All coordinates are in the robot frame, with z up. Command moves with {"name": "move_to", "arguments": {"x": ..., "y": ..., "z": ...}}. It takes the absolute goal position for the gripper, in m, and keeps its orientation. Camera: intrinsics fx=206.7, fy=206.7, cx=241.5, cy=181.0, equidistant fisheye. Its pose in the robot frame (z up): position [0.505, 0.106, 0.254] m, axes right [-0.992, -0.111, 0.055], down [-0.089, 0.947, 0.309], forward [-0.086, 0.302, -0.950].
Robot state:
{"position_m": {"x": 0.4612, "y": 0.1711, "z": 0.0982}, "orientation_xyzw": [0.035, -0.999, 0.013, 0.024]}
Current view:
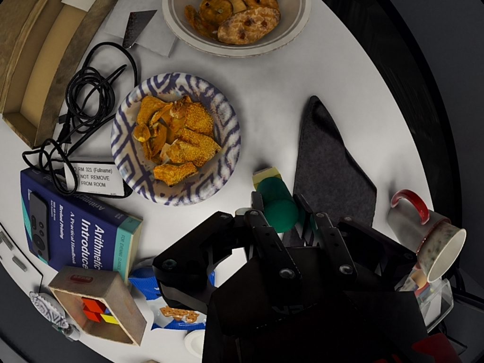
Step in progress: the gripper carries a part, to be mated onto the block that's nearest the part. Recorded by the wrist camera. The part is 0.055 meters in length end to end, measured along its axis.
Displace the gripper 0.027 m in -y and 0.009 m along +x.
{"name": "move_to", "arguments": {"x": 0.4702, "y": 0.1441, "z": 0.0982}}
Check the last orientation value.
[0.035, -0.999, 0.013, 0.024]
